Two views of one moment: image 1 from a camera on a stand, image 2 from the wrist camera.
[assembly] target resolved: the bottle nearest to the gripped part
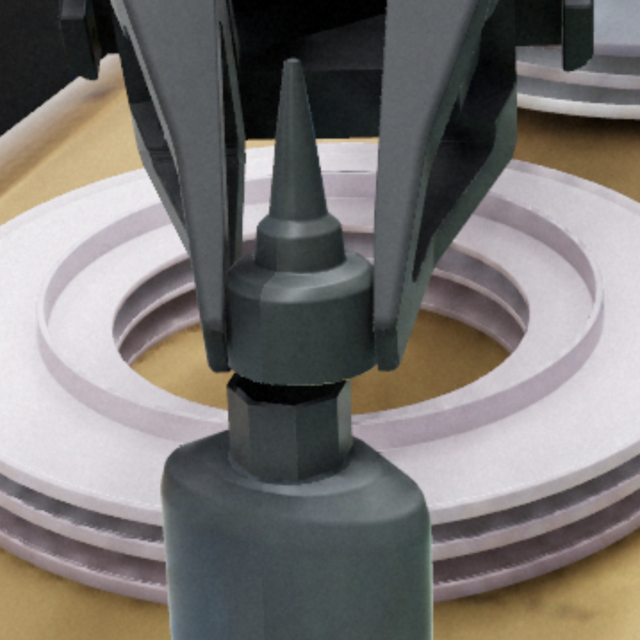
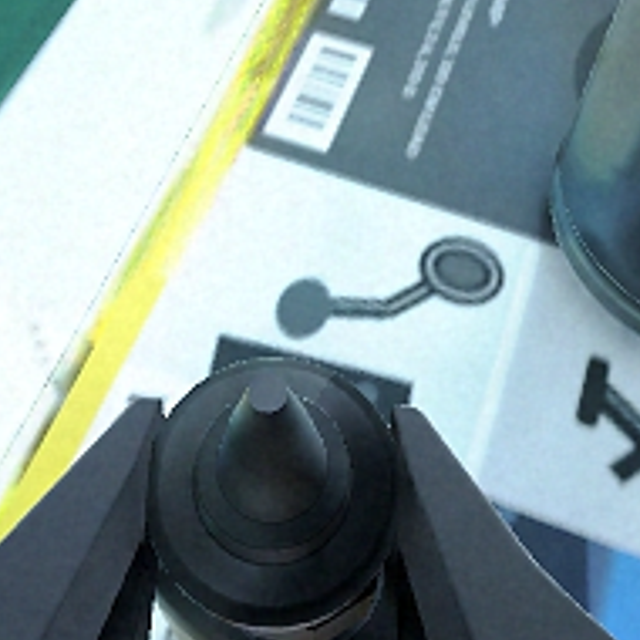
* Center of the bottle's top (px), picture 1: [288, 379]
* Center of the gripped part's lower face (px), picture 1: [304, 359]
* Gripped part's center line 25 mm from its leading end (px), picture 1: [298, 218]
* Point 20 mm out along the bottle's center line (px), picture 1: [283, 274]
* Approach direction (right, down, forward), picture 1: [0.03, 0.90, 0.43]
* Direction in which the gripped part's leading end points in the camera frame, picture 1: [0.03, 0.95, 0.30]
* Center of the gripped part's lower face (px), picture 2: [275, 504]
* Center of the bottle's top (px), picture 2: [300, 533]
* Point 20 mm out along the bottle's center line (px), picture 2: [302, 480]
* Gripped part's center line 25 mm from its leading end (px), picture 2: [272, 466]
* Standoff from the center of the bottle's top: 5.0 mm
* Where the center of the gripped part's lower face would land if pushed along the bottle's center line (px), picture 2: [275, 516]
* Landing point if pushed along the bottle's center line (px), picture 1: [305, 385]
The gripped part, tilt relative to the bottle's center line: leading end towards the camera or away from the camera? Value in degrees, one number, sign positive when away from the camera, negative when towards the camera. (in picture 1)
-8.1
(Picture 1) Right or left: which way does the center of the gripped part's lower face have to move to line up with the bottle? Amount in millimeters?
2.8 mm left
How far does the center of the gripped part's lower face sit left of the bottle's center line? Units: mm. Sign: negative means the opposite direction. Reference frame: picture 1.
-2.8
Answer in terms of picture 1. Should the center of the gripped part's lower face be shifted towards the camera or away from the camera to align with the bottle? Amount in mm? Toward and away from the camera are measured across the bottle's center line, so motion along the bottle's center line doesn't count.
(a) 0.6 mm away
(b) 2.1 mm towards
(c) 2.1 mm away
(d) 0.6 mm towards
c
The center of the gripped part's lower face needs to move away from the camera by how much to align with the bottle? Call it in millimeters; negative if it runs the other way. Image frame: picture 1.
2.1
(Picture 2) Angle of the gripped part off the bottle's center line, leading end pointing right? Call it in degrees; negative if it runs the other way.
-0.4
